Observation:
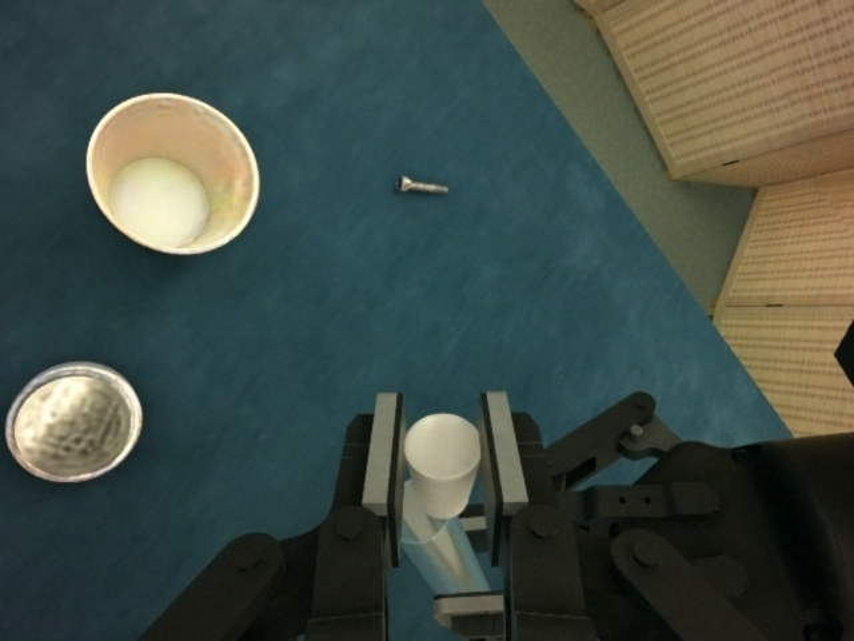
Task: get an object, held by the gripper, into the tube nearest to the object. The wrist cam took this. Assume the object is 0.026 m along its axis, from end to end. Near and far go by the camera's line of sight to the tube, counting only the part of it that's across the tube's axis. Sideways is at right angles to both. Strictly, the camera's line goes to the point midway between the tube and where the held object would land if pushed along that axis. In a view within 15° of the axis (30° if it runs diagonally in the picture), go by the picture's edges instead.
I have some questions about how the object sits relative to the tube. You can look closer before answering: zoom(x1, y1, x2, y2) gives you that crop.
zoom(290, 370, 520, 600)
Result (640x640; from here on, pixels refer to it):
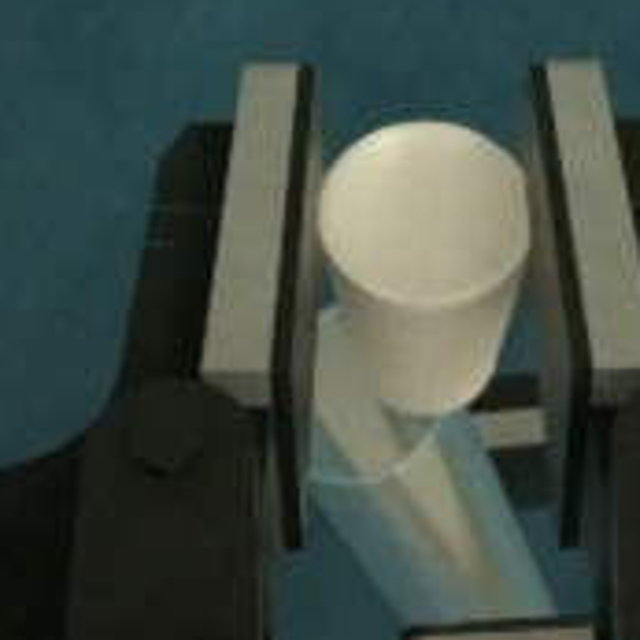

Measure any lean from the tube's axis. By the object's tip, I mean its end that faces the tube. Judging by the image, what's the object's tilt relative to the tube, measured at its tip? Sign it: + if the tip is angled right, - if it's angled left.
-12.9°

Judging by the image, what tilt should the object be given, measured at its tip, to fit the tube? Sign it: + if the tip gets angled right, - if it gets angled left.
12.9°

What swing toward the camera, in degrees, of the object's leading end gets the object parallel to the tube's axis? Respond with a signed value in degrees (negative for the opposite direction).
-0.8

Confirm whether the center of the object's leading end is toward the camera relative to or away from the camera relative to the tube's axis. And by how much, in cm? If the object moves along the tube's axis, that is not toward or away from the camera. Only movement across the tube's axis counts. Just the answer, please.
0.43 cm toward

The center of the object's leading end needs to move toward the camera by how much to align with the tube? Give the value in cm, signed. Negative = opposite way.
-0.43

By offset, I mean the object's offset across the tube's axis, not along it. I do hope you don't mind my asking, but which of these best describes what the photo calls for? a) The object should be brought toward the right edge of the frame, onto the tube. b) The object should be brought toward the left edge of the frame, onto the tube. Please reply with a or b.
b

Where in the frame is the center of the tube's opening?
(355, 387)

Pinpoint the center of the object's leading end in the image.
(424, 350)

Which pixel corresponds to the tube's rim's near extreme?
(391, 461)

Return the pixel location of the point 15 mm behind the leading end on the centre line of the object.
(425, 272)

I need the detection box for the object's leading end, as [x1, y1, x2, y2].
[352, 286, 496, 419]

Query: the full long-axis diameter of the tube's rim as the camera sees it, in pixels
172

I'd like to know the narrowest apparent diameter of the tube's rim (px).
155

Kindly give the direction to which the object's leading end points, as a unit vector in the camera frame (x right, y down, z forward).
[0.01, 0.73, 0.68]

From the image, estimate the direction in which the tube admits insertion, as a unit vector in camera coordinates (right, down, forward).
[0.21, 0.64, 0.74]

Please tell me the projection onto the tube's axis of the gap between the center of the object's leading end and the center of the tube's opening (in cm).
0.85

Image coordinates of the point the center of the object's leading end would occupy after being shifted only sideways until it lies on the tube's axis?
(337, 356)

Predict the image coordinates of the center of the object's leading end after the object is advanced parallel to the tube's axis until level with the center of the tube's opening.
(438, 382)
